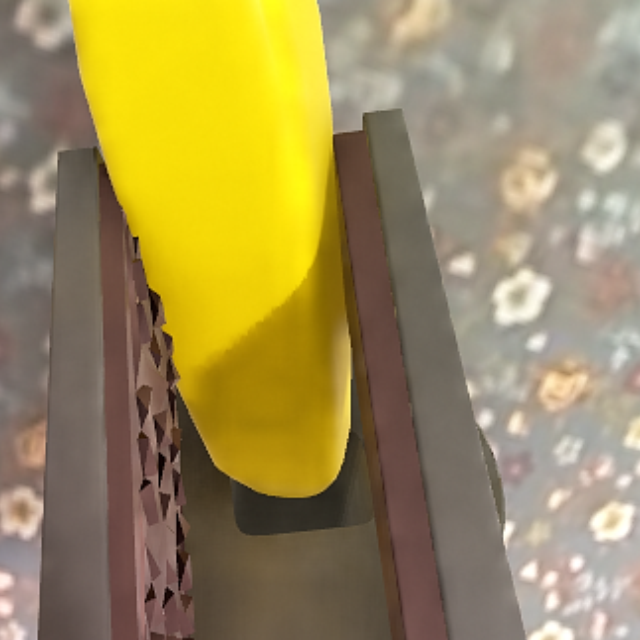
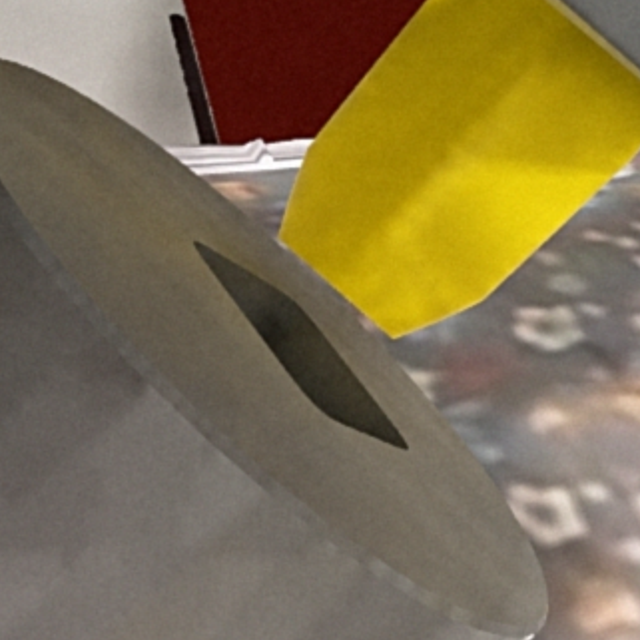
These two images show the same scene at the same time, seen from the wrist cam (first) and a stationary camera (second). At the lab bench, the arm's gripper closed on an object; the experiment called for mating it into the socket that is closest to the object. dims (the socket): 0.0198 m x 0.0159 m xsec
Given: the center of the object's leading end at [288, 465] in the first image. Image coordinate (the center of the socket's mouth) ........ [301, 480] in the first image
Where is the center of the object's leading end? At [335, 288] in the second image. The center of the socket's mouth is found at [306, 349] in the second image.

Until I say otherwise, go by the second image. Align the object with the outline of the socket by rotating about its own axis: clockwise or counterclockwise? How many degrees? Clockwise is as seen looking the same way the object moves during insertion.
counterclockwise, 19 degrees
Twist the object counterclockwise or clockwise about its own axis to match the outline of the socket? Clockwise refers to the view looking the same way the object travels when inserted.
counterclockwise
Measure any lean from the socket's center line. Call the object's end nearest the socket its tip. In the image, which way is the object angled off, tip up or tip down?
Tip down
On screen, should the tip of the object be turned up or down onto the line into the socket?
up
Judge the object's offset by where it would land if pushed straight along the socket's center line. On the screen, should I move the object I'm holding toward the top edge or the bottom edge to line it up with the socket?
bottom
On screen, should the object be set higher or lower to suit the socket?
lower
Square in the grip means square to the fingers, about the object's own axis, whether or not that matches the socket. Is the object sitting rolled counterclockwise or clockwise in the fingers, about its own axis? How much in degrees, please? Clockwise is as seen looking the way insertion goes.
clockwise, 16 degrees
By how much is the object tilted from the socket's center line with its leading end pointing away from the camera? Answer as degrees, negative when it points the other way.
-9
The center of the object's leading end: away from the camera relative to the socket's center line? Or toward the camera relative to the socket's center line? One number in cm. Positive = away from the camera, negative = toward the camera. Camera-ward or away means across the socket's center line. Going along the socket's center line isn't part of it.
+0.1
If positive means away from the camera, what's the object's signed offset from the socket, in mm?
+1 mm
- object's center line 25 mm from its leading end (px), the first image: [263, 341]
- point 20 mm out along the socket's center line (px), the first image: [310, 399]
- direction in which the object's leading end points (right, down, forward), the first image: [0.09, 0.63, 0.77]
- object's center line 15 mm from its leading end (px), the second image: [460, 154]
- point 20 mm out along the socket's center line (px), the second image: [488, 181]
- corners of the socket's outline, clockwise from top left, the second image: [181, 230], [296, 300], [418, 456], [318, 414]
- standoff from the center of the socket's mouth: 0.5 cm
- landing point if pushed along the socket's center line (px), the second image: [290, 330]
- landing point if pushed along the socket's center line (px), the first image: [286, 484]
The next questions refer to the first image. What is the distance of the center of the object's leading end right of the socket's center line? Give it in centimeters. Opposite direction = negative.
-0.2
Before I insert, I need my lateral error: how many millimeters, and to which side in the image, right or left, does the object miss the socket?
2 mm, left
